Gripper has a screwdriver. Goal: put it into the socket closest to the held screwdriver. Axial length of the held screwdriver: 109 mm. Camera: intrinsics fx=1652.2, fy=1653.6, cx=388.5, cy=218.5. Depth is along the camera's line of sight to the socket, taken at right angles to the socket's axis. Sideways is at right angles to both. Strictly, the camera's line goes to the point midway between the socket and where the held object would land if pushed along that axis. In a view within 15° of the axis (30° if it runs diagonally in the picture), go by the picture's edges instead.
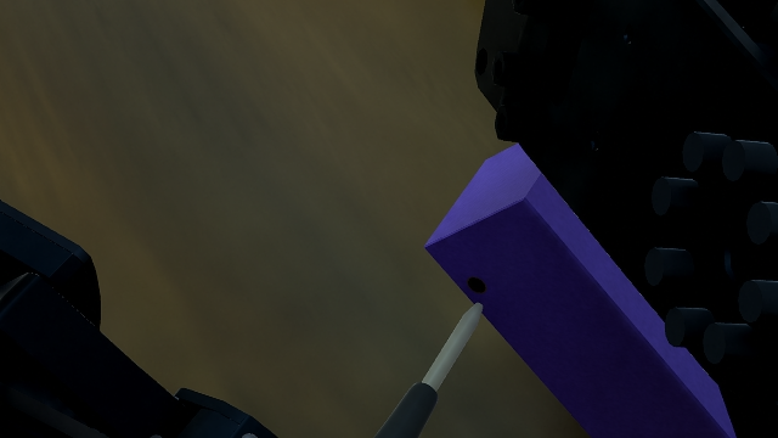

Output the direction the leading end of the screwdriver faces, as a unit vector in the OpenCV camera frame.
[0.45, -0.63, 0.63]
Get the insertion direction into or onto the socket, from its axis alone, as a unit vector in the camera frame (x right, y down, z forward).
[0.46, -0.61, 0.65]
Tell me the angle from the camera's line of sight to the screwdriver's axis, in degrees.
52 degrees
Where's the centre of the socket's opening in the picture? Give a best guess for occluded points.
[476, 285]
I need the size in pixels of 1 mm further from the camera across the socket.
2.3
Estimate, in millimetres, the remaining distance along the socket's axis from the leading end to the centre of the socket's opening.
6 mm
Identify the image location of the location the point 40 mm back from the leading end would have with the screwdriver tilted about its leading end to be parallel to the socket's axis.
[416, 402]
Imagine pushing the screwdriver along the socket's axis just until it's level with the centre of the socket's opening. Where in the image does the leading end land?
[487, 292]
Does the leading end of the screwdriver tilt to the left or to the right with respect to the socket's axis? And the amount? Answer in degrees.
Left, 1 degree
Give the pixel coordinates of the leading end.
[479, 305]
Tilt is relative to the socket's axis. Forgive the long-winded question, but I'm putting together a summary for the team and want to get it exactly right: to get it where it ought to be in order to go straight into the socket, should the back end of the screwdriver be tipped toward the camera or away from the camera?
Toward
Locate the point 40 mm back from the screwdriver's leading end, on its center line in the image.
[417, 406]
